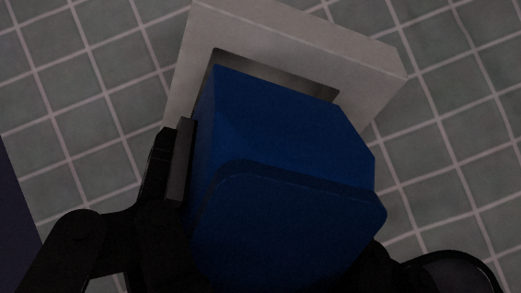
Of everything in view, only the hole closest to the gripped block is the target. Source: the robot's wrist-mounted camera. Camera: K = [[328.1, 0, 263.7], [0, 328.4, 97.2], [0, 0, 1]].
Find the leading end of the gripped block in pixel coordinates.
(253, 140)
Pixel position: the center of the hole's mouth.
(256, 113)
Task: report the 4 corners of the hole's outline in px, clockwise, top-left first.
(213, 46), (341, 90), (287, 163), (184, 133)
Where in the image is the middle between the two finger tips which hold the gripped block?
(259, 154)
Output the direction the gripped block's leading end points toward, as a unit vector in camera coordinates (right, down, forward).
[-0.15, -0.48, 0.86]
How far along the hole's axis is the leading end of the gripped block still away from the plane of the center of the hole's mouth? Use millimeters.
22.5 mm
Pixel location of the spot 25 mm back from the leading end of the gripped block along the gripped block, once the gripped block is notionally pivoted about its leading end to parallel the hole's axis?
(248, 187)
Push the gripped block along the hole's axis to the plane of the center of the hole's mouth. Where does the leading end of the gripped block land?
(257, 107)
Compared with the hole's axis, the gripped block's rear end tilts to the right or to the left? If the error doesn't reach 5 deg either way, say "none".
right
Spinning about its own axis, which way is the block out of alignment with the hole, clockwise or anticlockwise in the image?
It's out clockwise.
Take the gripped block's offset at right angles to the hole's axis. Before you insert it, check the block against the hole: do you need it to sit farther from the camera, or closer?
Farther
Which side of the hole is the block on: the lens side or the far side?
the lens side
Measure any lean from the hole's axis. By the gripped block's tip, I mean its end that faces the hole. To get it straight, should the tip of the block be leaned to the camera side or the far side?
Lean it 14° to the camera side.
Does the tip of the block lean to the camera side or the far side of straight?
It leans to the far side, by 14°.
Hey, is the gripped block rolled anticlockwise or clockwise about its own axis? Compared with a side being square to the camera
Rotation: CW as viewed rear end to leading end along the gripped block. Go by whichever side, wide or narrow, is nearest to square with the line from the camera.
clockwise
